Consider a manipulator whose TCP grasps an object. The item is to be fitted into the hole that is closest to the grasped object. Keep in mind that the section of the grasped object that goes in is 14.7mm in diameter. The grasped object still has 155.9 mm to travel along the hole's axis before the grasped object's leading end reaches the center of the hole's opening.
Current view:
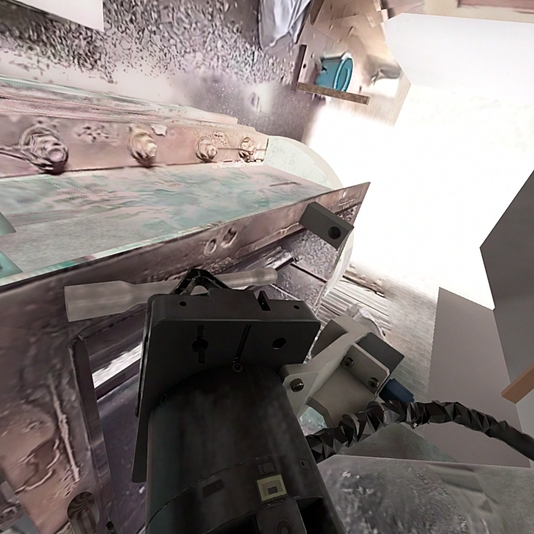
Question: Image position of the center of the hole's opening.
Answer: [334, 232]

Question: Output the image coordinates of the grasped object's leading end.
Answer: [273, 274]

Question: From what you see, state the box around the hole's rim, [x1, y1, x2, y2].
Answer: [327, 226, 340, 239]

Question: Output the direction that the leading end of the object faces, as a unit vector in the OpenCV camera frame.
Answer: [0.76, -0.08, 0.65]

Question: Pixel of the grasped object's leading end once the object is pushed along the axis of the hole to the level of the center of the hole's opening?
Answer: [334, 232]

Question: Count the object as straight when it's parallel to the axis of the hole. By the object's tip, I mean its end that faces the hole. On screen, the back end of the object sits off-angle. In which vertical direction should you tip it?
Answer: Down

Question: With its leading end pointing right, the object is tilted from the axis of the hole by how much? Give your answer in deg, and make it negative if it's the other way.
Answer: 18

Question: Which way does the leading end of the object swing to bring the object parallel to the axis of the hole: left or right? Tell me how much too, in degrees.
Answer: Left, 18°
